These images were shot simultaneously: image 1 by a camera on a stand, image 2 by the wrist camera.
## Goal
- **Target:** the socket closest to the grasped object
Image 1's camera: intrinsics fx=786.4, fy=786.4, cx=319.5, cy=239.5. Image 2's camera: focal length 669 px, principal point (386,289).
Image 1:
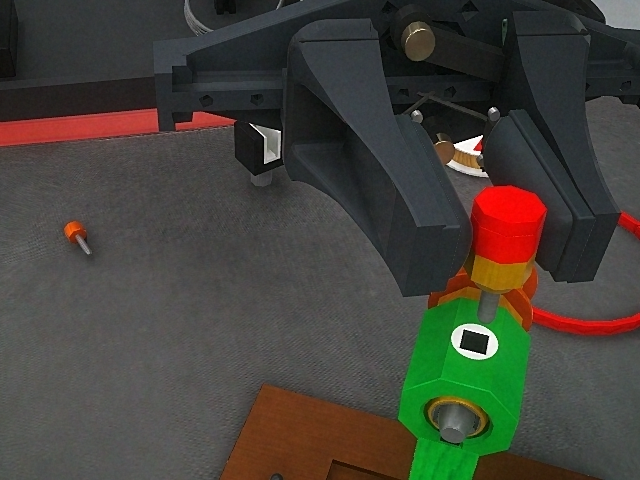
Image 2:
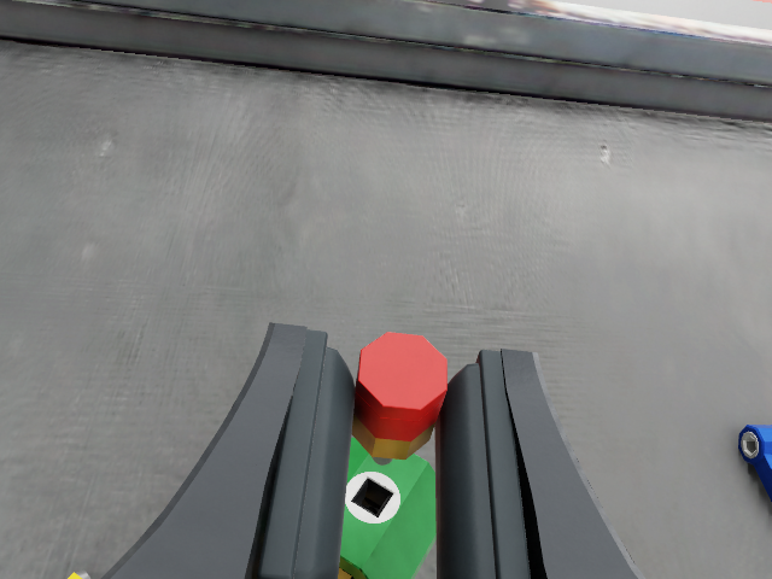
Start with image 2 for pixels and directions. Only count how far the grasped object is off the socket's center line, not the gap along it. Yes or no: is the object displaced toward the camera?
No

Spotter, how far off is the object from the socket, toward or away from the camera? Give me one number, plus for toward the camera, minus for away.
-2.9 mm

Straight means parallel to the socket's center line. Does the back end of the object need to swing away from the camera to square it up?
Yes

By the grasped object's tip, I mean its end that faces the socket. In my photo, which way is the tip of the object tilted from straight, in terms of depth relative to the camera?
Away from the camera
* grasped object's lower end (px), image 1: (484,320)
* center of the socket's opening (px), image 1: (474,341)
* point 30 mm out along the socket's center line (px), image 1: (496,264)
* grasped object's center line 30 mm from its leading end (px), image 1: (505,227)
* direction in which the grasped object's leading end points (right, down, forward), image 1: [-0.05, 0.82, 0.58]
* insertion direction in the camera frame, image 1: [-0.05, 0.74, 0.67]
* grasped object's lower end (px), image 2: (381,458)
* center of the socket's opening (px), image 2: (372,496)
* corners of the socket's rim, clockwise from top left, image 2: (368,478), (392,493), (377,515), (352,500)
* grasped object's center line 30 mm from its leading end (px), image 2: (398,388)
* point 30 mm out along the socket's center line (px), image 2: (391,421)
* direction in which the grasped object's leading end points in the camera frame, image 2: [-0.11, 0.63, 0.77]
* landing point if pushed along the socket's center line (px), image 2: (374,485)
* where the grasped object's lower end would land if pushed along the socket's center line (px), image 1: (476,349)
